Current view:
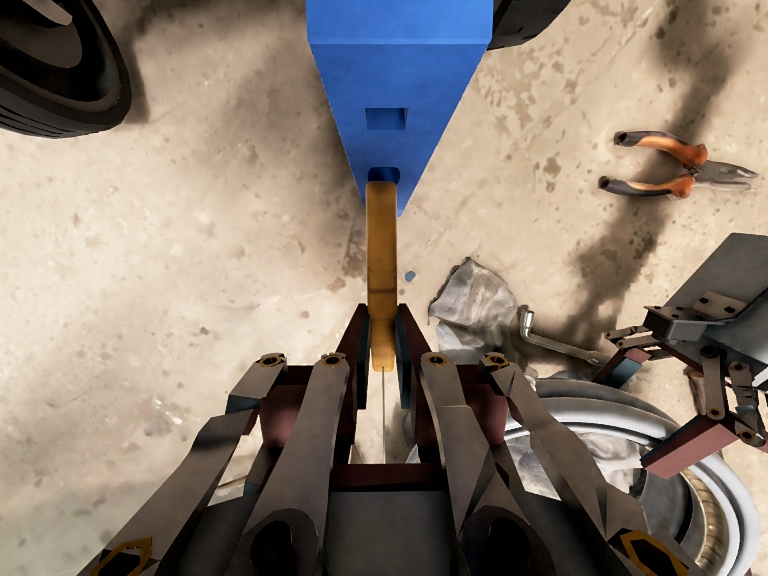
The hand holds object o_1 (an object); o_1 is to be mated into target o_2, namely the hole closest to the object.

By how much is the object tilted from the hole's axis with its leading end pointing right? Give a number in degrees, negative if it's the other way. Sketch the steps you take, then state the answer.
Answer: Leading end at [381, 185]
50 mm back along its center line: [382, 275]
If it were straight, that would be at [382, 275]
The difference has a component of 0.1 px left
At about 1.76 px/mm, that's 0.1 / 1.76 = 0.1 mm
Its tail end leans asin(0.1 / 50) = 0° that way
Answer: 0
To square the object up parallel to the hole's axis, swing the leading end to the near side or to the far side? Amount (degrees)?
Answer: Near side, 6°
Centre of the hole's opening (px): [383, 179]
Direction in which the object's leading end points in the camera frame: [-0.01, -1.00, -0.03]
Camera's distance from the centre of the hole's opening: 15.2 cm
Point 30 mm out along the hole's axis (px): [384, 233]
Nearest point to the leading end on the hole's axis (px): [383, 186]
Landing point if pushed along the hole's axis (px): [380, 177]
